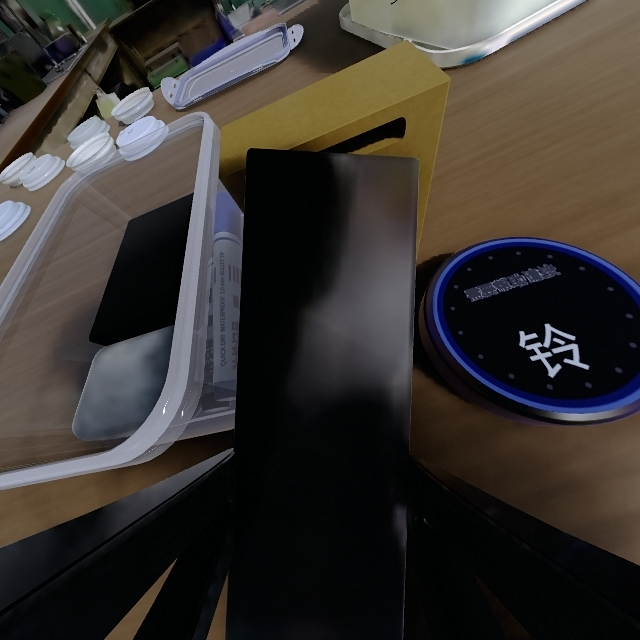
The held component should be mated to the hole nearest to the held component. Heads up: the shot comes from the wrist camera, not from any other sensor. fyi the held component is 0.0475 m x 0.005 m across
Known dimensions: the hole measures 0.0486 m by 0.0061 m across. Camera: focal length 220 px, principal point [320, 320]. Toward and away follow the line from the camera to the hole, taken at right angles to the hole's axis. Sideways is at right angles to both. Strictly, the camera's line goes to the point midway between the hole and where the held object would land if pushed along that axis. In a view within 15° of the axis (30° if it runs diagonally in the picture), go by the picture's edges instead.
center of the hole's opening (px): [327, 159]
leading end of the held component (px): [333, 156]
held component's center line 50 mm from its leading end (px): [326, 335]
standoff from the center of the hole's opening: 8 mm
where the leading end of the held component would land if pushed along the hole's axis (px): [327, 140]
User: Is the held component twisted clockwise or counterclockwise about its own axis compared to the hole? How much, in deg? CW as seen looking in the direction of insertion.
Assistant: clockwise, 15°
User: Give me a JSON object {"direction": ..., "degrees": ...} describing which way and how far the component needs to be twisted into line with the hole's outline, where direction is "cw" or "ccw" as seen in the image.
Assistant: {"direction": "ccw", "degrees": 15}
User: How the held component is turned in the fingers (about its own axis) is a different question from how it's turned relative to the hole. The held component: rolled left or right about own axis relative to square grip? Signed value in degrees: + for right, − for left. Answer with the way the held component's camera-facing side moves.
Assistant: +1
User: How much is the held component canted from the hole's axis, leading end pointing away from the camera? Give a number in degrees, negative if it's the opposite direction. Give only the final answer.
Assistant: -21
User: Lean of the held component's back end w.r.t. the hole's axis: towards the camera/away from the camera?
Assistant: away
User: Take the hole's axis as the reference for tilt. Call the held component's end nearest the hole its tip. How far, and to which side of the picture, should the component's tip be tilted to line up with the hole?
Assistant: 21° to the left
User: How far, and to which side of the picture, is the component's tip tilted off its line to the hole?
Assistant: 21° to the right
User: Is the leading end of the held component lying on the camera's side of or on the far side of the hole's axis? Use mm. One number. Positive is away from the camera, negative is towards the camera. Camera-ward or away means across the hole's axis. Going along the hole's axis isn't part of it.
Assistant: -5
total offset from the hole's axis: 5 mm
